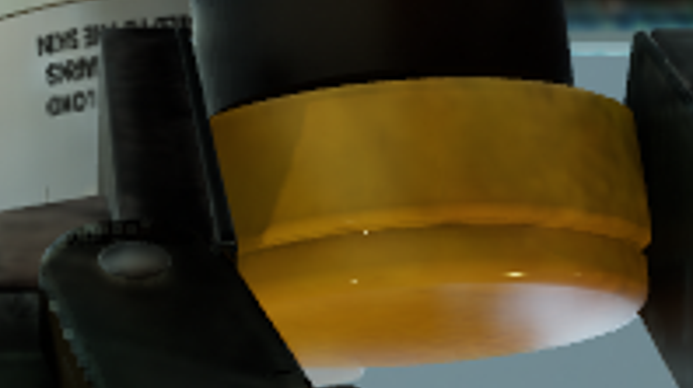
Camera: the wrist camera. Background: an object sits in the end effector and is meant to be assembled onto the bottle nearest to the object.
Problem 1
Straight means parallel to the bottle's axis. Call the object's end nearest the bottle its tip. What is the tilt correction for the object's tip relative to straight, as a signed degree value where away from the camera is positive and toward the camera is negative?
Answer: -2°
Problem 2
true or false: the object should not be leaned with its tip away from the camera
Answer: true
